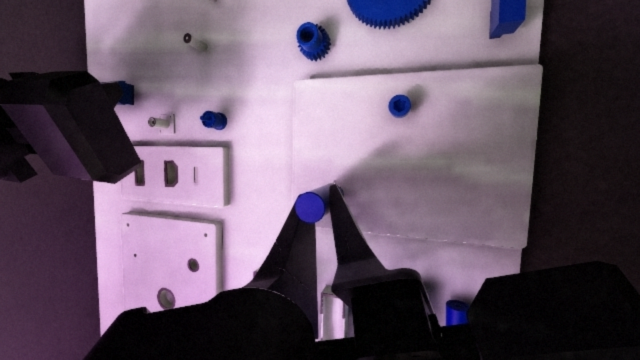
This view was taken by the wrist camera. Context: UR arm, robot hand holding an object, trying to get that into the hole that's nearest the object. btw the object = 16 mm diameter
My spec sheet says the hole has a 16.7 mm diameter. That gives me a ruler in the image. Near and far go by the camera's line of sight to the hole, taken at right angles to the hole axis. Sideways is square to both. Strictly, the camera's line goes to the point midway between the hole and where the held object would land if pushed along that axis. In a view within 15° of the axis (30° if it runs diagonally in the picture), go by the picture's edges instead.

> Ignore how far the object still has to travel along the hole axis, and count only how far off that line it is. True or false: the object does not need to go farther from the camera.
False
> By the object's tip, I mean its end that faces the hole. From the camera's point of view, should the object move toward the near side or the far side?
Toward the far side.
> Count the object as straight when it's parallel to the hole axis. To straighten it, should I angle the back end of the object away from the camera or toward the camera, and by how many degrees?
Away from the camera, 2 degrees
